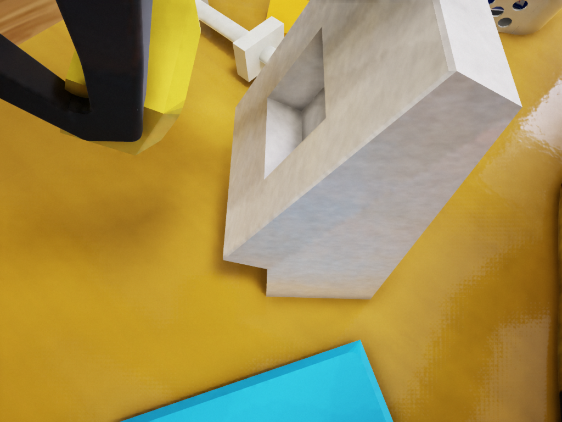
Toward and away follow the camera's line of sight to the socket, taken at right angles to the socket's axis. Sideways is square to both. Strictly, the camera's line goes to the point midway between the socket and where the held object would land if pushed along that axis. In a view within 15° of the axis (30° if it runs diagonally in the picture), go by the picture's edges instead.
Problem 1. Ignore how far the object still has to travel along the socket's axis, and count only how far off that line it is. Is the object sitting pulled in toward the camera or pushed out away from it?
Pulled in toward the camera, 6.9 mm.
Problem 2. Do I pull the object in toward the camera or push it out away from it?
Push it out away from the camera, 6.9 mm.
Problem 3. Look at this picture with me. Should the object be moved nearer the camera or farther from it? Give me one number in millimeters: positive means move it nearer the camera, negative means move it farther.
-6.9 mm
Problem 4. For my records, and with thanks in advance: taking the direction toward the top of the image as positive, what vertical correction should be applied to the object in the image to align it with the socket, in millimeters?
+6.6 mm
